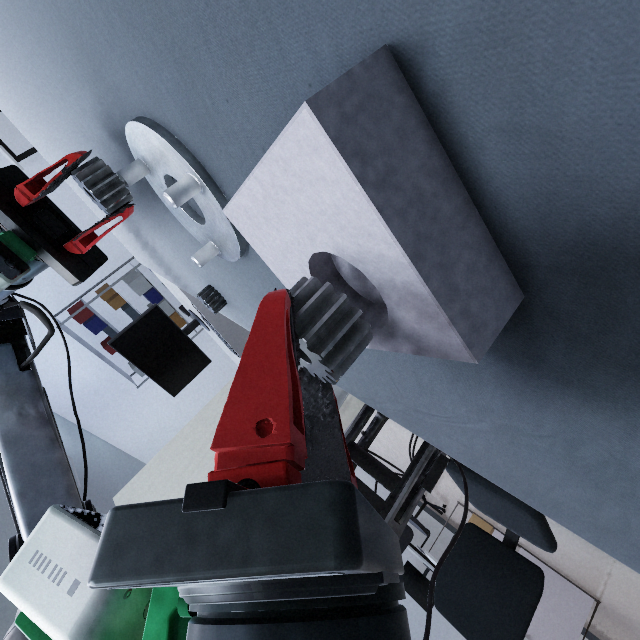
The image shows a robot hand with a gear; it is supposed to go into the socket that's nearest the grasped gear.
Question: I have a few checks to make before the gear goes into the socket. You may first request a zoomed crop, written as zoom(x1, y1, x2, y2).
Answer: zoom(250, 220, 420, 390)
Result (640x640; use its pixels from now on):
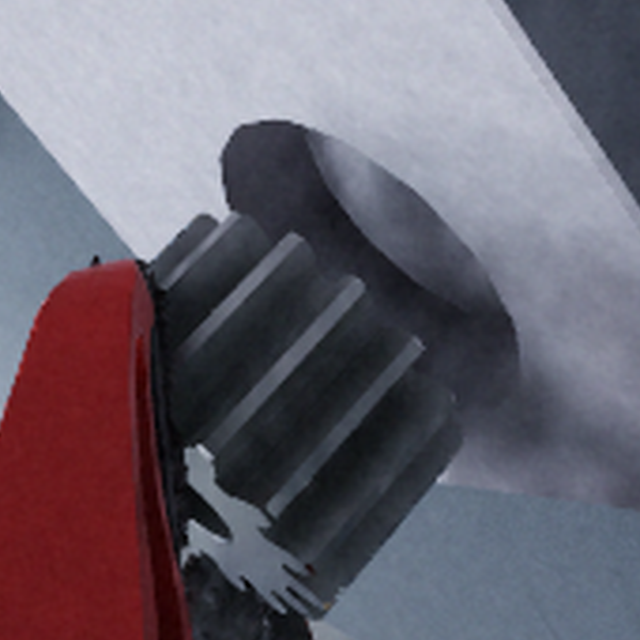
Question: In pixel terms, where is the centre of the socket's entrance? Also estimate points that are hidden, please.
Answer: (362, 273)
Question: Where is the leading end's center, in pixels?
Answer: (320, 343)
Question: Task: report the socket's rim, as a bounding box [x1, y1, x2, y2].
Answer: [219, 119, 520, 410]
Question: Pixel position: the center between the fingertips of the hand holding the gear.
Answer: (218, 398)
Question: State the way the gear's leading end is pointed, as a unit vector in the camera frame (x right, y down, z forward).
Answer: [0.64, -0.70, 0.32]
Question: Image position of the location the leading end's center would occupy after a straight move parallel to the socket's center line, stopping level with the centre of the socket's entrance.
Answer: (363, 297)
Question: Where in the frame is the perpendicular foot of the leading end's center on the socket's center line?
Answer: (318, 320)
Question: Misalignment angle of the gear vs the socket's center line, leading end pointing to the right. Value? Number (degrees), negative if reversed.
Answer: -1
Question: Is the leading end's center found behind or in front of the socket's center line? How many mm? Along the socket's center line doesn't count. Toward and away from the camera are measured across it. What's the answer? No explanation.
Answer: behind, 5 mm
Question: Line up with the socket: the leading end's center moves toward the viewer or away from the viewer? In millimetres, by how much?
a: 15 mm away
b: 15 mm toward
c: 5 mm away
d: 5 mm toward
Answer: d
